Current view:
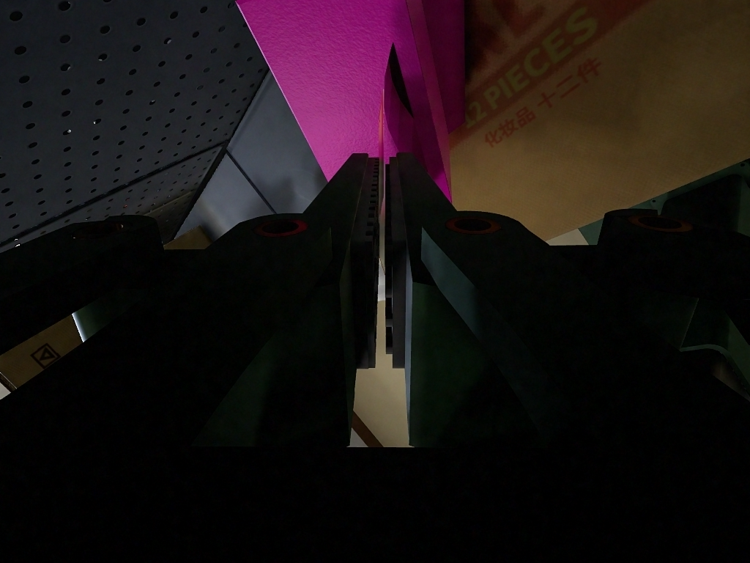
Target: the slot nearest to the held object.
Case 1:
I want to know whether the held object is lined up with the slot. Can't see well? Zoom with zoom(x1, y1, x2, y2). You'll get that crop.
zoom(230, 10, 580, 360)
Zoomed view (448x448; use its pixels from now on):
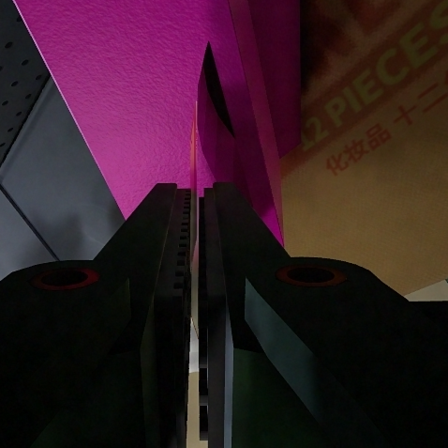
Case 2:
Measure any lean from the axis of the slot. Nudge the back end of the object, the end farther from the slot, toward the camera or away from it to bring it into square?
Away from it
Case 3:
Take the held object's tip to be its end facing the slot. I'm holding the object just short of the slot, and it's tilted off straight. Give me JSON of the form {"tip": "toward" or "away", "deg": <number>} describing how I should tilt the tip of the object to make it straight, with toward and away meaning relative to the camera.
{"tip": "toward", "deg": 4}
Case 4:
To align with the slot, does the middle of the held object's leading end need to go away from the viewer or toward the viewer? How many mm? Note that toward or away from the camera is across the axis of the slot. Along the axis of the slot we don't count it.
toward, 9.6 mm
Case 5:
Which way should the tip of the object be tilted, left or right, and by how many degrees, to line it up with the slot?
Right, 3 degrees
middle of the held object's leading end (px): [210, 191]
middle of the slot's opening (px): [219, 147]
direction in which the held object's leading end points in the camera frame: [0.01, -0.77, 0.63]
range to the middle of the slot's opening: 15.3 cm
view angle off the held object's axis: 35°
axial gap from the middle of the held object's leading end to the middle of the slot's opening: 6.1 mm
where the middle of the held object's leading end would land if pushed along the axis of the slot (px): [211, 177]
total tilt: 5°
